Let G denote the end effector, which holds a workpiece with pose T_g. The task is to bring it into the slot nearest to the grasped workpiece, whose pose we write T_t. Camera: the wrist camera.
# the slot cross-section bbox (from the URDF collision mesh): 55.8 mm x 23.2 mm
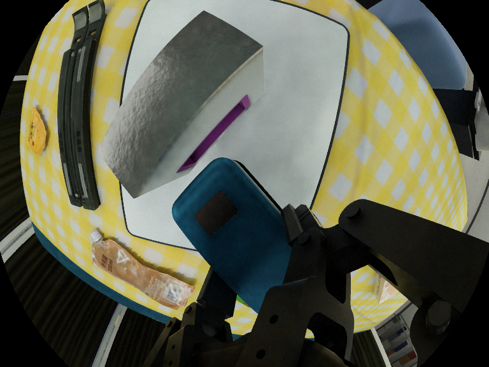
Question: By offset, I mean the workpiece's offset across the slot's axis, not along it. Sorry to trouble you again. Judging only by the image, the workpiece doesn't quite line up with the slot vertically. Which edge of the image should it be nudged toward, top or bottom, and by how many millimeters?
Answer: Top, 28.2 mm
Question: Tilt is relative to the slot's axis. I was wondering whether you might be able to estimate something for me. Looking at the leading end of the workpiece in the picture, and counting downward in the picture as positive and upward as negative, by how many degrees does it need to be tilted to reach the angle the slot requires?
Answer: +5°
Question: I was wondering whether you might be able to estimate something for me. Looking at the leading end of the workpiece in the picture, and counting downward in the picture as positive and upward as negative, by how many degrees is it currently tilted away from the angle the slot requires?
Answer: -5°
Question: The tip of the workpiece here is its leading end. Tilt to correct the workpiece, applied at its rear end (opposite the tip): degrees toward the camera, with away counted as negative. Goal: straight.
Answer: -12°
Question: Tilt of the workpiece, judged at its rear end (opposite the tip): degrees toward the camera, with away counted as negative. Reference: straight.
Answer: 12°
